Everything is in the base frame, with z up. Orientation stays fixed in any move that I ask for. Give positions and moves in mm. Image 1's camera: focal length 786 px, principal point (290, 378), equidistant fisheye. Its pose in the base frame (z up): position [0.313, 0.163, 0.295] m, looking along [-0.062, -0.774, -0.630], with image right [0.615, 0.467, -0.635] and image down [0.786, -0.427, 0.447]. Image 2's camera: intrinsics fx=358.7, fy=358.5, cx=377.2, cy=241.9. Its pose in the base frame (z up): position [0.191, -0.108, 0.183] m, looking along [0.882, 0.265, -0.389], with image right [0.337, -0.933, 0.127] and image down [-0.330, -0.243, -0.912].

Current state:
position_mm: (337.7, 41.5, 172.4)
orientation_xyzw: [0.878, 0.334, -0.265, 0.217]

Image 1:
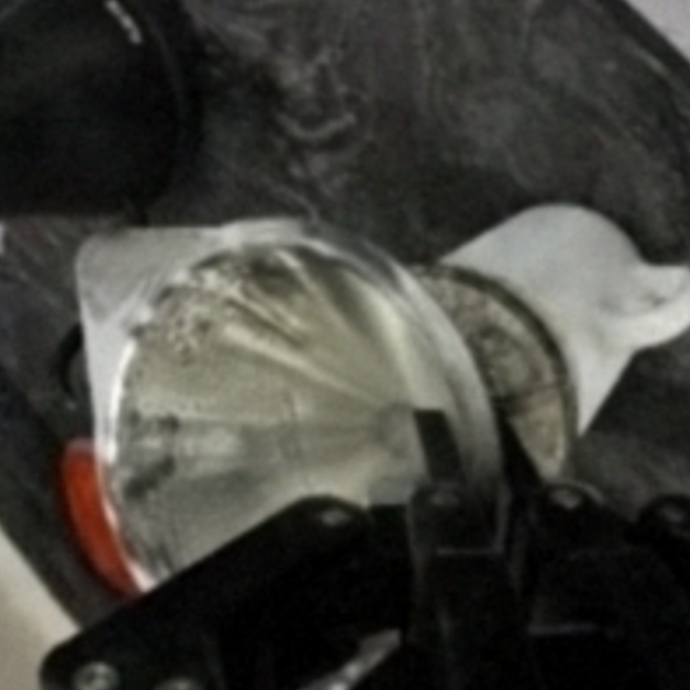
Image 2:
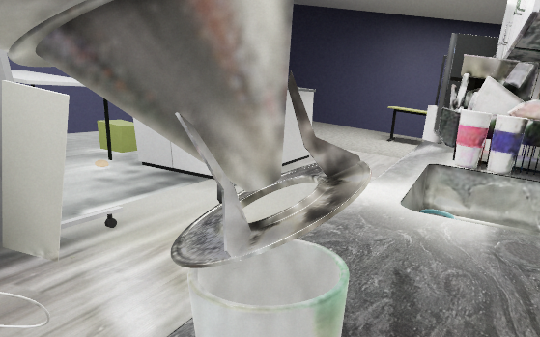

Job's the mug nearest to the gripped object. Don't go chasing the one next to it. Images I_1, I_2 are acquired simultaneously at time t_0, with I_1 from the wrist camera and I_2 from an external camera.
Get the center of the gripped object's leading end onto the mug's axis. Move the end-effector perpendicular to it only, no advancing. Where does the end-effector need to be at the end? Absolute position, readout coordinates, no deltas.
(338.9, 42.3, 172.4)
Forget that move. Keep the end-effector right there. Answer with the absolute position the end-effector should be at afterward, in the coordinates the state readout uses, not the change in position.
(337.7, 41.5, 172.4)
